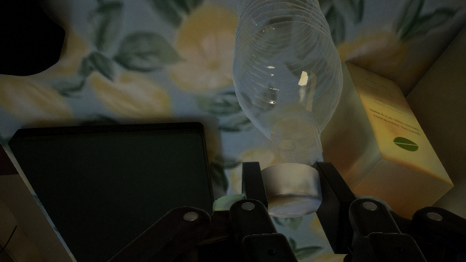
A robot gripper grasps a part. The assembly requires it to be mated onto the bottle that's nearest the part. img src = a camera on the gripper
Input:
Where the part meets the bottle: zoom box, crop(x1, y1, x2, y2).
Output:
crop(210, 100, 360, 250)
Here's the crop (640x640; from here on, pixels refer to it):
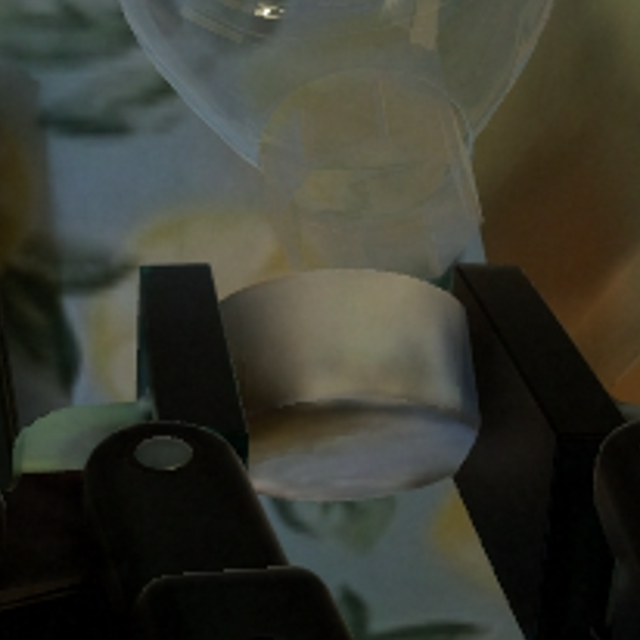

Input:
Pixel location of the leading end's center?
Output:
x=329, y=327

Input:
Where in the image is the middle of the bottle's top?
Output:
x=374, y=219

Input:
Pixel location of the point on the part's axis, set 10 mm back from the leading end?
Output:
x=337, y=418

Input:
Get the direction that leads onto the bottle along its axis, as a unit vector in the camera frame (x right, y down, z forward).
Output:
[0.04, -0.63, 0.77]

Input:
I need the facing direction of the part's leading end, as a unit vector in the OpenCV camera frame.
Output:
[-0.01, -0.85, 0.53]

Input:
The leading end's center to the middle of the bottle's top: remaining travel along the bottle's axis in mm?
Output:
13.8 mm

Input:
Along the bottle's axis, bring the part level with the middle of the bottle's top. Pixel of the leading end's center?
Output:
x=320, y=235

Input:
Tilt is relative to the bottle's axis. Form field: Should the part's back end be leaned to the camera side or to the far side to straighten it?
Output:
The back end should be leaned 19° to the camera side.

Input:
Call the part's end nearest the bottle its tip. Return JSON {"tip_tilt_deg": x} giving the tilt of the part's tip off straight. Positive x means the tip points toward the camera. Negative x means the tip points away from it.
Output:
{"tip_tilt_deg": 19}

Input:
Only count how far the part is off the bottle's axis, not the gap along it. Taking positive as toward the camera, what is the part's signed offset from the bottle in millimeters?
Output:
-1.5 mm

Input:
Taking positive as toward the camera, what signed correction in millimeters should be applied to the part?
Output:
+1.5 mm
